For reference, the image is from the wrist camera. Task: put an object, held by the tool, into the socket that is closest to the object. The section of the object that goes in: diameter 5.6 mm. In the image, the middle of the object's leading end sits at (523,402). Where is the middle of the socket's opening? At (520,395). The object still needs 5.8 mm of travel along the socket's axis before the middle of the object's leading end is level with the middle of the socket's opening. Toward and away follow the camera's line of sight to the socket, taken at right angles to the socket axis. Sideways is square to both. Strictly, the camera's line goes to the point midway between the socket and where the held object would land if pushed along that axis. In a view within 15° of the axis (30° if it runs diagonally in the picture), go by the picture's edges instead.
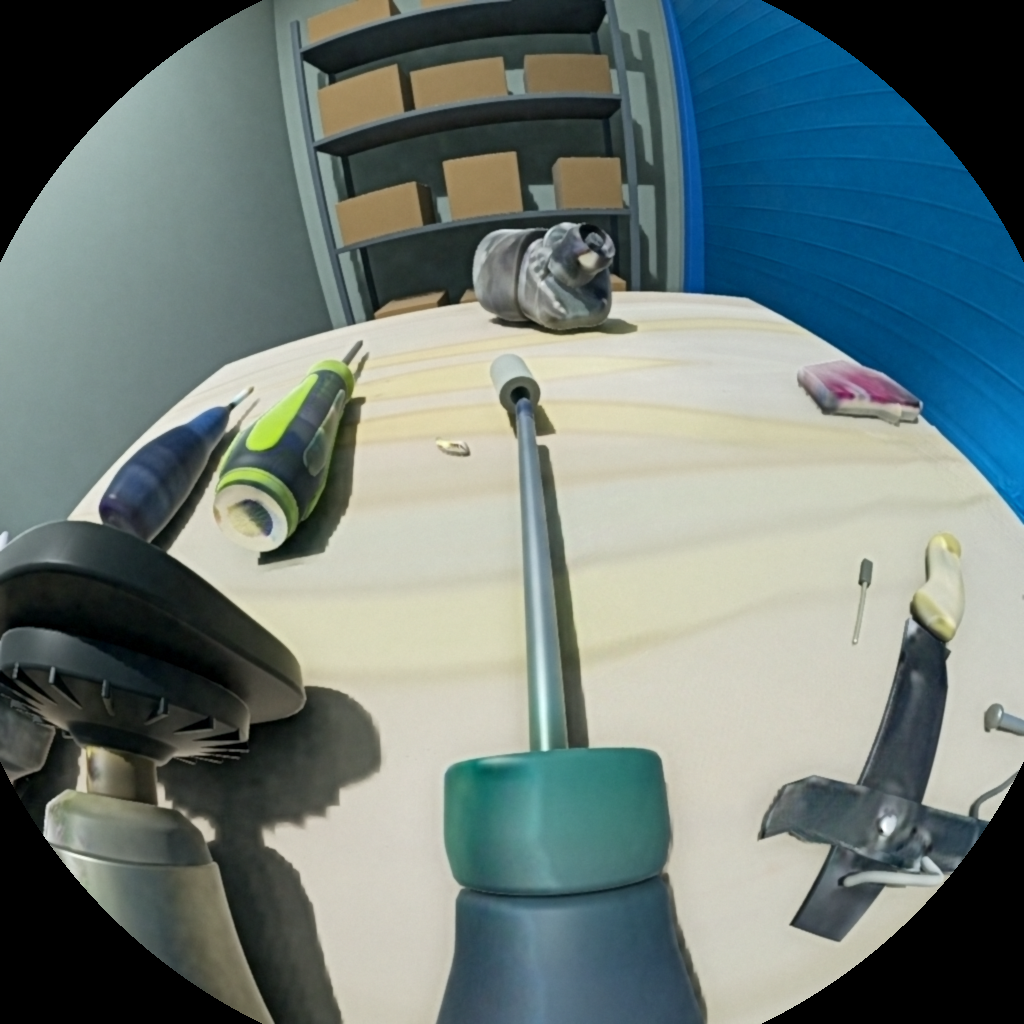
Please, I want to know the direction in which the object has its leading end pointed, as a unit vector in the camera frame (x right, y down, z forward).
[-0.01, -0.67, 0.74]
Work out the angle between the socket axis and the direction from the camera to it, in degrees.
26
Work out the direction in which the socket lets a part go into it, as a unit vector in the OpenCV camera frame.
[-0.18, -0.65, 0.74]
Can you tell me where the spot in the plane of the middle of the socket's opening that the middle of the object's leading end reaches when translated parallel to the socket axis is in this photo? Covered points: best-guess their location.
(520,395)
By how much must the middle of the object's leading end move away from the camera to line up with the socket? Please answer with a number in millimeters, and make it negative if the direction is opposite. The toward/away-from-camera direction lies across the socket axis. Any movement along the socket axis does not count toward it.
0.0
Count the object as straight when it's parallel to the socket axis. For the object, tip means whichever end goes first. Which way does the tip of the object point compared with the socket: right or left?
Right
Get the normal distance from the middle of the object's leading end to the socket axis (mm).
0.0
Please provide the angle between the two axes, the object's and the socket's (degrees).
9
